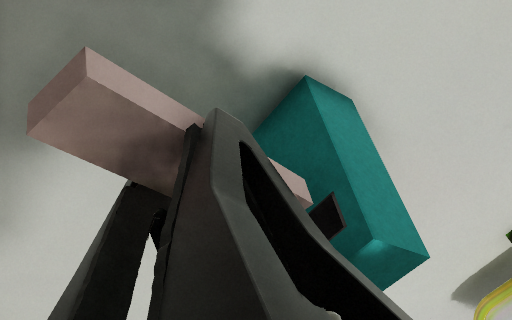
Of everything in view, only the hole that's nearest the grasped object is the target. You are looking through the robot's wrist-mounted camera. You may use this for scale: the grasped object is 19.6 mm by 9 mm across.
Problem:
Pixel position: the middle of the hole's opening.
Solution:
(312, 231)
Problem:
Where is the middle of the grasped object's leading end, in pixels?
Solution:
(283, 208)
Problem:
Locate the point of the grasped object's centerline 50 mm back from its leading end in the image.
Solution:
(154, 142)
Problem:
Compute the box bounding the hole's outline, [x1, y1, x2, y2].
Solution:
[284, 194, 343, 268]
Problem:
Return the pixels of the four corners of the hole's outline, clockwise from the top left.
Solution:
(284, 236), (331, 194), (343, 226), (293, 268)
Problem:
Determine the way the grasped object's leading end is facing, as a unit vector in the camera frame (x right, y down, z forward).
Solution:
[0.63, 0.37, 0.69]
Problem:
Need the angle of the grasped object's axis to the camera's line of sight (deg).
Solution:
42°
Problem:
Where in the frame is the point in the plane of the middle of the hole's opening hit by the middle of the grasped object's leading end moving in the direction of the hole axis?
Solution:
(317, 220)
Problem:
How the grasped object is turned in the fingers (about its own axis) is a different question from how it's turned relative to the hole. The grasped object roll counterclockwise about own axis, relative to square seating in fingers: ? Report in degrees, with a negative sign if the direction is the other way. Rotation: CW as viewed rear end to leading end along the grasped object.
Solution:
1
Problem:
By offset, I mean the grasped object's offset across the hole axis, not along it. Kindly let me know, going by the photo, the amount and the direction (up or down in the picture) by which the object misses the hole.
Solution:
Up, 4.0 mm
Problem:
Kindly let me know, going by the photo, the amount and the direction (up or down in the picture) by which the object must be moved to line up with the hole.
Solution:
Down, 4.0 mm
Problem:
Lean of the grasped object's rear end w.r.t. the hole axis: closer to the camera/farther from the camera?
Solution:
closer
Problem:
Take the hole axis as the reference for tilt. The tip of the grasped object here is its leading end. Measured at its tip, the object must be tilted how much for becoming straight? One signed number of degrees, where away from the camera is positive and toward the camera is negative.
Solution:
-11°
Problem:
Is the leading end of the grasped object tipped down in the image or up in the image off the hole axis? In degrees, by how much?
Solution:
down, 6°
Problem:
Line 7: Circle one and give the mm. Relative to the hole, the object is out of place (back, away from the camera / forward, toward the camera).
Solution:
Forward, toward the camera, 0.8 mm
